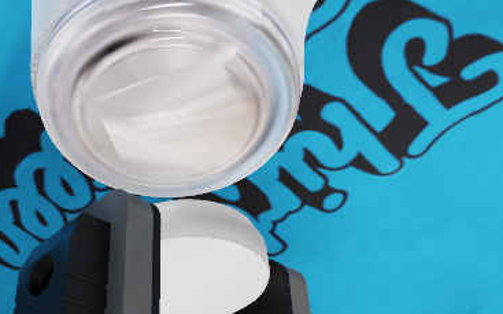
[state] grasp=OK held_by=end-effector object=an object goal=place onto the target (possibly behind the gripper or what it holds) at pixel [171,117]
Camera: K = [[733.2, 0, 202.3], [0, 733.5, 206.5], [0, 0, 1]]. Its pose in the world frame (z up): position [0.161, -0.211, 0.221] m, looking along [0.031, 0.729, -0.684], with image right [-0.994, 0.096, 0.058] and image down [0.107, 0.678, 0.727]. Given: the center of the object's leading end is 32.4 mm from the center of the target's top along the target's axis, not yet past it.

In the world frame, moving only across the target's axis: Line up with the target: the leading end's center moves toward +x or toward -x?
+x

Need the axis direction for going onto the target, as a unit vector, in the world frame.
[0.00, 0.00, -1.00]

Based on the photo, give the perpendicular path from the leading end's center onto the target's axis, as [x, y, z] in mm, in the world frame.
[0.7, -3.0, 0.0]

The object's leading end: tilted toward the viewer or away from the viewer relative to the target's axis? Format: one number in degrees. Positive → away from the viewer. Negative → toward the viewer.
-7

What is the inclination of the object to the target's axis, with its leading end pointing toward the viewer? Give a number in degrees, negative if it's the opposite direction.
+7

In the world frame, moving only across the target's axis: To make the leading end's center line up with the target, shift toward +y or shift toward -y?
-y

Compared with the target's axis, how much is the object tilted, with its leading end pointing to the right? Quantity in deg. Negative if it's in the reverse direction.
-1

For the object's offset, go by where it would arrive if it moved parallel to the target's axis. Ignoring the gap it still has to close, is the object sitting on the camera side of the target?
No

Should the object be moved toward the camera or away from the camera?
toward the camera
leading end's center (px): (182, 245)
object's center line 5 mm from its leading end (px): (183, 268)
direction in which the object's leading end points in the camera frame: [-0.08, -0.80, 0.59]
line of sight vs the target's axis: 40°
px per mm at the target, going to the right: 4.8
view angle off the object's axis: 56°
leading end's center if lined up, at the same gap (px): (176, 234)
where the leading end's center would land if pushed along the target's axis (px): (176, 128)
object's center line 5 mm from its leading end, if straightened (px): (183, 266)
